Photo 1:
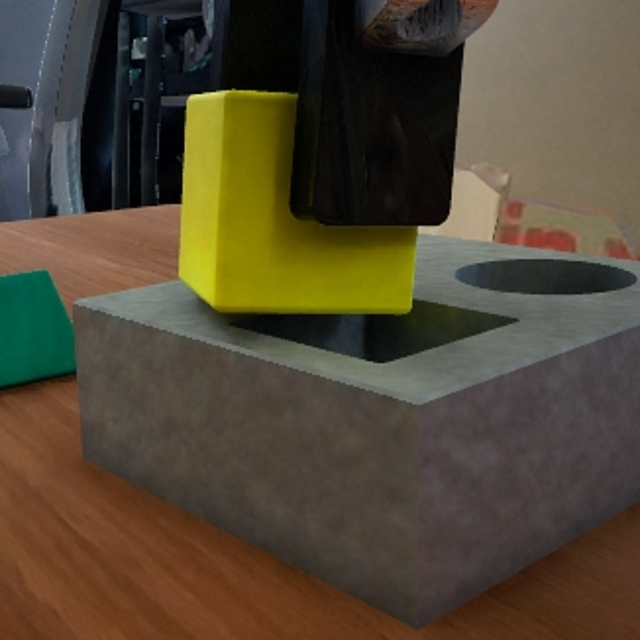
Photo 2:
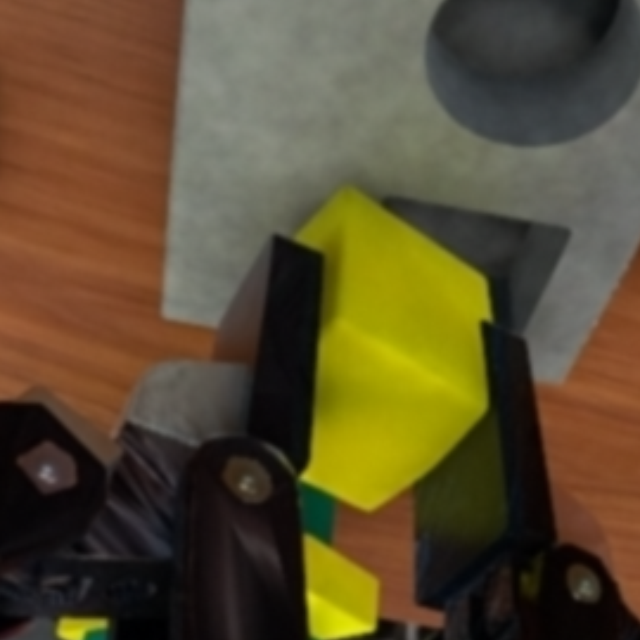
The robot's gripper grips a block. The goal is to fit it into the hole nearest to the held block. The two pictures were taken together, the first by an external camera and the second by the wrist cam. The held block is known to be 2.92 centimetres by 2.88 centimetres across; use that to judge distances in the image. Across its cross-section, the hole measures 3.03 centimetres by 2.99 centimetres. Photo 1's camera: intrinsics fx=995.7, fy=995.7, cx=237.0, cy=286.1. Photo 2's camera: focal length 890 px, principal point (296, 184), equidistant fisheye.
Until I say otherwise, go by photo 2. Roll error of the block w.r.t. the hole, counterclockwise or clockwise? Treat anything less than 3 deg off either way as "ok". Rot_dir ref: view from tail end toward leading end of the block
Clockwise
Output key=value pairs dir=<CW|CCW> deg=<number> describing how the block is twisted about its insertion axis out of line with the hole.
dir=CW deg=27
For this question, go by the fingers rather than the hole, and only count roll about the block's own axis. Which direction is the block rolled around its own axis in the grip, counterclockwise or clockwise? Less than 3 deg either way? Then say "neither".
Clockwise
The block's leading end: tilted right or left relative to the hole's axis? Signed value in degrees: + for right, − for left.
-2
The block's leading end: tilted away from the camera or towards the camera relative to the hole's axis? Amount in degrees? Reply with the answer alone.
Away, 6 deg
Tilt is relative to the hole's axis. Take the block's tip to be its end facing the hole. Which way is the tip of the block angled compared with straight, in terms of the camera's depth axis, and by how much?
Away from the camera, 6°
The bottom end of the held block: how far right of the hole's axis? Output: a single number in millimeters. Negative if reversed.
-14.9
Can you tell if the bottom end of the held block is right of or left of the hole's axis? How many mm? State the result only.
Left, 14.9 mm
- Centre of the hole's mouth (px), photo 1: (372, 322)
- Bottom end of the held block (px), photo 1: (287, 297)
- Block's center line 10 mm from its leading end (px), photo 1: (291, 231)
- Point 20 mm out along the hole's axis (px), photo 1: (371, 182)
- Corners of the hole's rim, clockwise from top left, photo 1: (224, 324), (367, 289), (523, 319), (379, 365)
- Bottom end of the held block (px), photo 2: (360, 286)
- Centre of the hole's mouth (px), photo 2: (454, 281)
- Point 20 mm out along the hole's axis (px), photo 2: (456, 380)
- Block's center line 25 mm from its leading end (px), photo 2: (355, 403)
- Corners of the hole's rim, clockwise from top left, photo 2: (383, 193), (574, 228), (512, 354), (345, 326)
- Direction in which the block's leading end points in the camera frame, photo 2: [0.08, -0.55, 0.83]
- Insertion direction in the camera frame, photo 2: [0.10, -0.64, 0.76]
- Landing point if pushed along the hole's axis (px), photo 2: (360, 278)
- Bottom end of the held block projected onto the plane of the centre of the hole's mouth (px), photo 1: (287, 309)
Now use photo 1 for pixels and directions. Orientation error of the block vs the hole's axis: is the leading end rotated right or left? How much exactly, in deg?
Left, 5 deg
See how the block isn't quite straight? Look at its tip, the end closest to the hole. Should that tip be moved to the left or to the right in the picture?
Right
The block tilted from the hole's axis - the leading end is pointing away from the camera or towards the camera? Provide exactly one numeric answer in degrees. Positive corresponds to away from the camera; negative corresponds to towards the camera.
-4
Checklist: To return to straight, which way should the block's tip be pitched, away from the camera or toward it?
The tip should be pitched 4° away from the camera.
